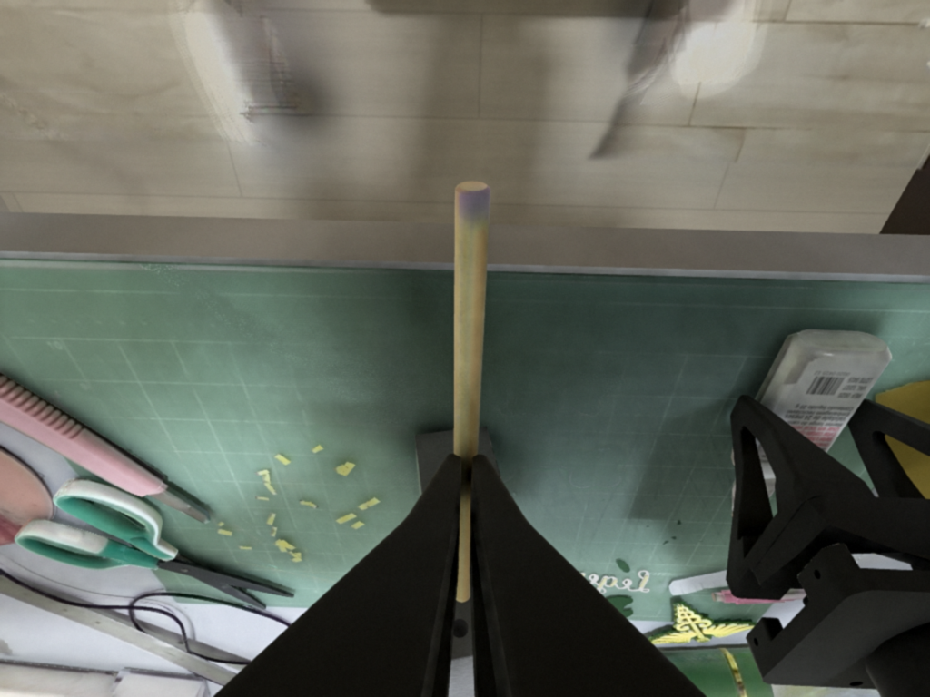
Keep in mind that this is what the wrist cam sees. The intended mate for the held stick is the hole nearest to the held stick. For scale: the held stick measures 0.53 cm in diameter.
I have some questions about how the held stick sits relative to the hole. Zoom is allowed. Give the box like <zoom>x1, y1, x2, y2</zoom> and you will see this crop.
<zoom>350, 520, 500, 670</zoom>
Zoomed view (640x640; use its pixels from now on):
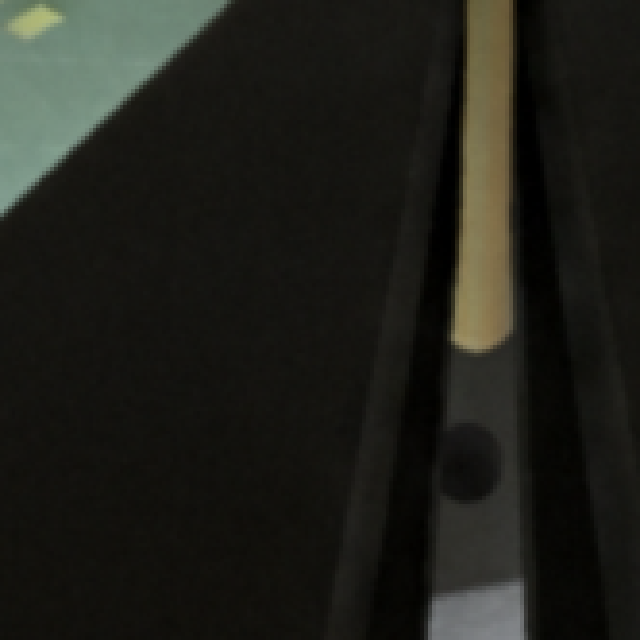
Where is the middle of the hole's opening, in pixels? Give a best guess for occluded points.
[466, 462]
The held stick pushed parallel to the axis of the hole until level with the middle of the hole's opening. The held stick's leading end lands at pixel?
[474, 487]
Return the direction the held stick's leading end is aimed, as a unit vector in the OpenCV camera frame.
[-0.02, 0.79, 0.61]
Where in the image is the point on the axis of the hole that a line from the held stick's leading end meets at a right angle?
[468, 289]
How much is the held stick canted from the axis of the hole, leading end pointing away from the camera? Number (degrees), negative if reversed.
0
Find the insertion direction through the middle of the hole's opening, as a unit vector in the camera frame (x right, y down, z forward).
[-0.01, 0.79, 0.61]
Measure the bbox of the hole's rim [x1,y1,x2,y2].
[429, 421, 504, 503]
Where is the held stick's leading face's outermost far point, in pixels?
[477, 279]
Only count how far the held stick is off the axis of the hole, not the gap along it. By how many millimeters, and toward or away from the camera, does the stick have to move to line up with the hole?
1.9 mm away from the camera.
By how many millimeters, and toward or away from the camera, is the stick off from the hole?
1.9 mm toward the camera.
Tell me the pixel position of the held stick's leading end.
[477, 316]
